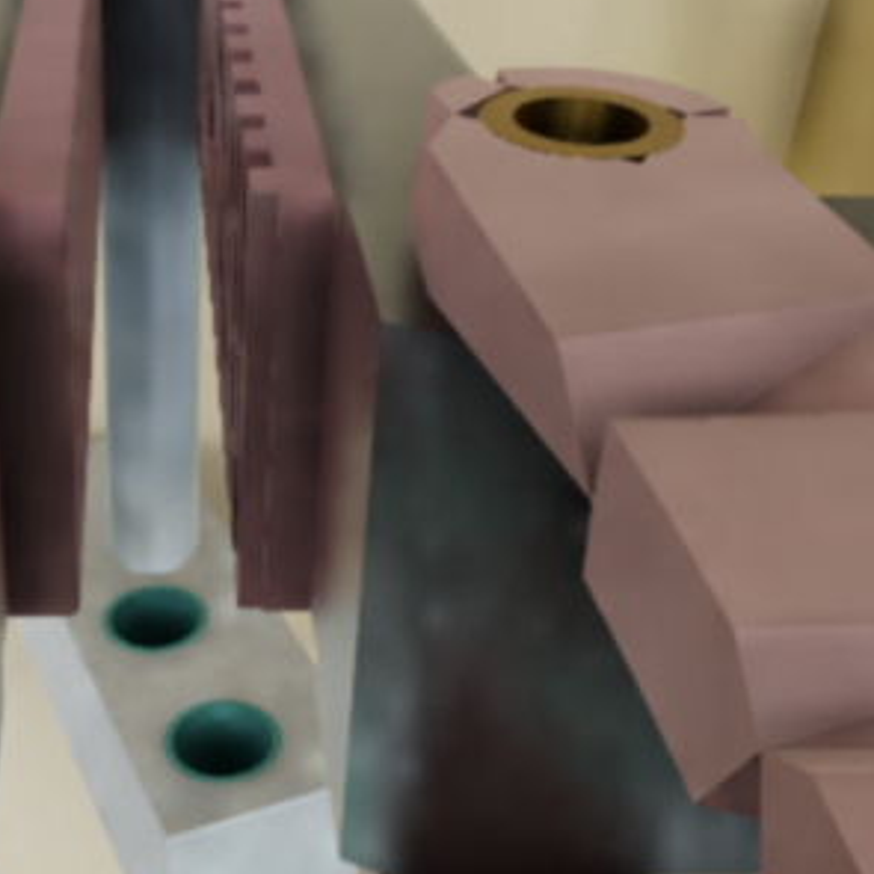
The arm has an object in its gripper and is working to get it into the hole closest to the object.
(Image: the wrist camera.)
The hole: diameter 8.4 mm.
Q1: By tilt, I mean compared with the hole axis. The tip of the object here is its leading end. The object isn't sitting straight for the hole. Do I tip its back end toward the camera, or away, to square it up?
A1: Away
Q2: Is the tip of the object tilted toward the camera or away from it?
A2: away
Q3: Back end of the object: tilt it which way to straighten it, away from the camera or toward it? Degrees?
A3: Away from the camera, 5°
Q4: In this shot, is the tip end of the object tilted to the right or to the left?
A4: It's tilted to the left.
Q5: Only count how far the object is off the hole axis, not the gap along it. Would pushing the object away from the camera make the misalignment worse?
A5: No
